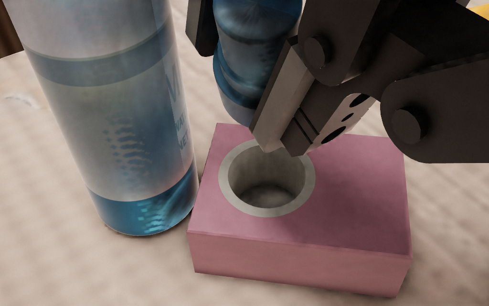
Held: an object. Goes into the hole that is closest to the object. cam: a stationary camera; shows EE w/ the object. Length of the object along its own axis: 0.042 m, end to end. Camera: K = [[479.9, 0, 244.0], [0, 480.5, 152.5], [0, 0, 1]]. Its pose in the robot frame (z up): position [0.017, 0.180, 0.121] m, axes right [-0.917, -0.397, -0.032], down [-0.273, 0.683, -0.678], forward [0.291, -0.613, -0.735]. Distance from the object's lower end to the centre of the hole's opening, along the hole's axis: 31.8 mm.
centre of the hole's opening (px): (266, 174)
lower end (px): (263, 87)
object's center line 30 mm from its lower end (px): (259, 27)
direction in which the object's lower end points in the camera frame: [0.07, 0.29, 0.95]
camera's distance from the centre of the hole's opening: 15.1 cm
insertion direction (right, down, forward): [0.03, 0.68, 0.73]
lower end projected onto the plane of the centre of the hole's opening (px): (263, 165)
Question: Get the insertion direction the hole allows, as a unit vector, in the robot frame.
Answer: [0.00, 0.00, -1.00]
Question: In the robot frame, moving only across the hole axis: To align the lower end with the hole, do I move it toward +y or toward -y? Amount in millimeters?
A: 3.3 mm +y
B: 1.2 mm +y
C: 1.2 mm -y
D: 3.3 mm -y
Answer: A
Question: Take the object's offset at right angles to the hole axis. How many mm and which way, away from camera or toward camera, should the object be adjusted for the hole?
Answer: 4.0 mm toward the camera.
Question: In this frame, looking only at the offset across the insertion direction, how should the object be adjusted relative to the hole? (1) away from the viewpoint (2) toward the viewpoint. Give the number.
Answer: 2
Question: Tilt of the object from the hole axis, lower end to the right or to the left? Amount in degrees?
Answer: right, 2 deg
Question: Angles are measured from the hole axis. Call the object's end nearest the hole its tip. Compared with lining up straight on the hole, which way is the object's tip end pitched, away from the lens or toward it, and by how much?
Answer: Away from the lens, 26°
